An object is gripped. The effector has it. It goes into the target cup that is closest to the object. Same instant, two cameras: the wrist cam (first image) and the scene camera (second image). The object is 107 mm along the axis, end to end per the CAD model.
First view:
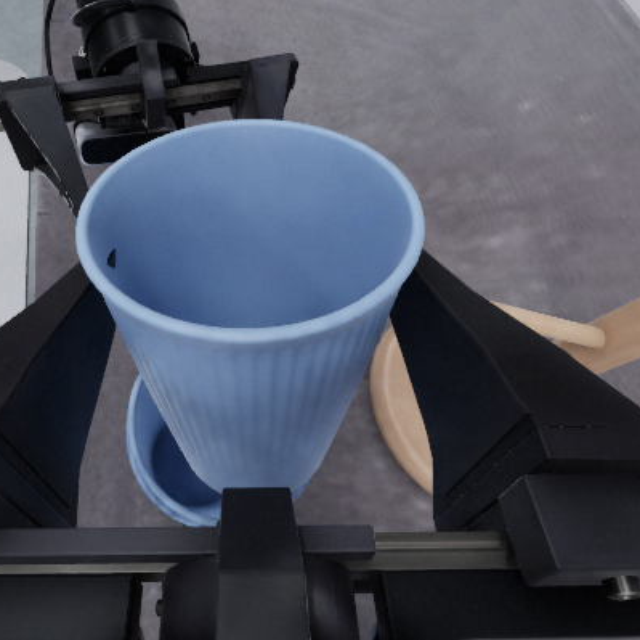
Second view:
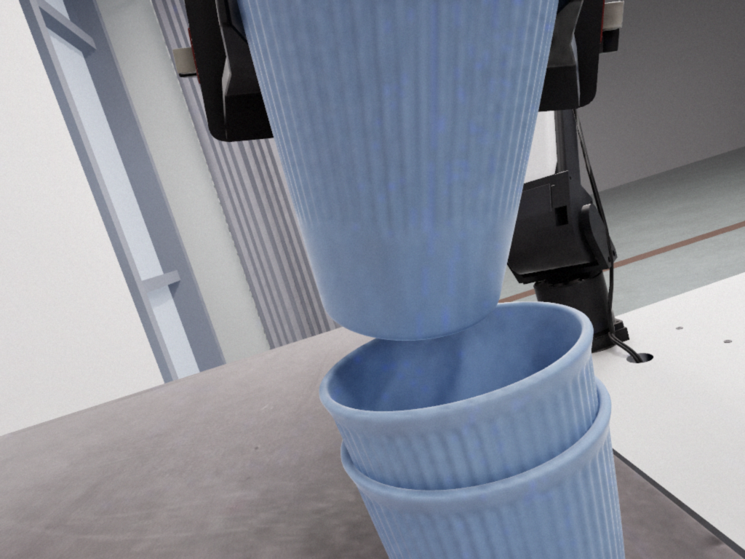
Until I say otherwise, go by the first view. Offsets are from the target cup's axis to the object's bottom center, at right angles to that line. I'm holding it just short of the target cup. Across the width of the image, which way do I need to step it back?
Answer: To the left.

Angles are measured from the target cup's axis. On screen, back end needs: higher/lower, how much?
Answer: Lower, 17°

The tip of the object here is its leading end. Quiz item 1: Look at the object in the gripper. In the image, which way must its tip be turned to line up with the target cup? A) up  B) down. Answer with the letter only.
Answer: A

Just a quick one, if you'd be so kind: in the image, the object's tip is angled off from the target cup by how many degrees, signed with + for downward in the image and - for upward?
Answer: +17°

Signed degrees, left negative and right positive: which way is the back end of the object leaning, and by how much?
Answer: -13°

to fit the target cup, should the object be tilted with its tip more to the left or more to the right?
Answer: left

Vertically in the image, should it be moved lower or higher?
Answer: Higher

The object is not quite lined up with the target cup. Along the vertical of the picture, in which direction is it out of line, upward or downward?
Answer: Downward

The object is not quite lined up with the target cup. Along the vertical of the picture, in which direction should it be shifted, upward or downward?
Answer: Upward
